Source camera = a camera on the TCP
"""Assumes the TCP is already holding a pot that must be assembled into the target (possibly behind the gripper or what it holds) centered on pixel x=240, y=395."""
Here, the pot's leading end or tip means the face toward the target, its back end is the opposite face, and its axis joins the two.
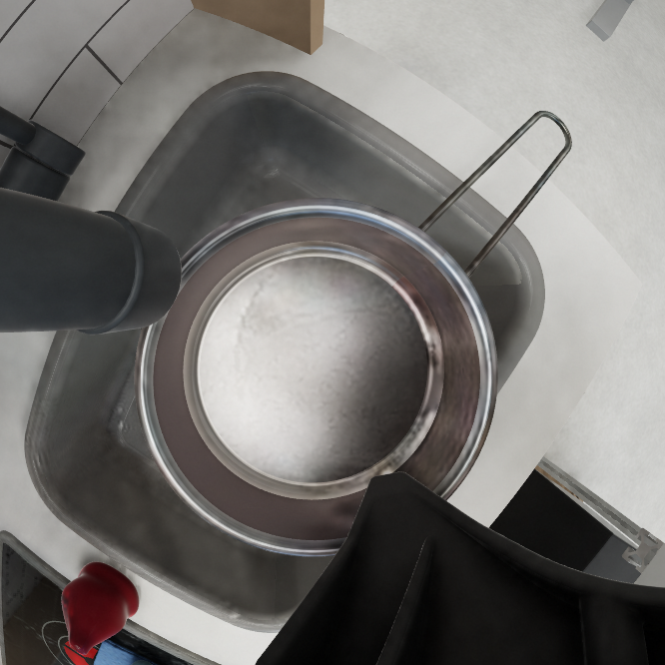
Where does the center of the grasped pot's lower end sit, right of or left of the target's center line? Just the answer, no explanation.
right
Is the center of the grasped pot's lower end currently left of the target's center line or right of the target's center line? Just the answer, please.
right
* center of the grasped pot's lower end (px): (315, 375)
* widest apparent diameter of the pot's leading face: 246 px
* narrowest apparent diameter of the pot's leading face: 241 px
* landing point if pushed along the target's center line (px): (316, 365)
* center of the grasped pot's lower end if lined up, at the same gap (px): (228, 409)
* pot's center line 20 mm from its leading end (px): (319, 387)
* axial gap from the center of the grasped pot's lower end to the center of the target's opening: 19.5 mm
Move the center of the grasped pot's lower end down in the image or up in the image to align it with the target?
down
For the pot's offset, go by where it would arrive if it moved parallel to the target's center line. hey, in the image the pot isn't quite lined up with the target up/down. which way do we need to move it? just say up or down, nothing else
down
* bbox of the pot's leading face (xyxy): [191, 246, 435, 489]
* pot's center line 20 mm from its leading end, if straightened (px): (314, 389)
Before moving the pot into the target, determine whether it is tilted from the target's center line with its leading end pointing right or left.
left
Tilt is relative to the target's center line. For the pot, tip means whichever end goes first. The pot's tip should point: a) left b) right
b
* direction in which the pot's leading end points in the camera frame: [-0.19, -0.16, 0.97]
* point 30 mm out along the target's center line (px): (221, 418)
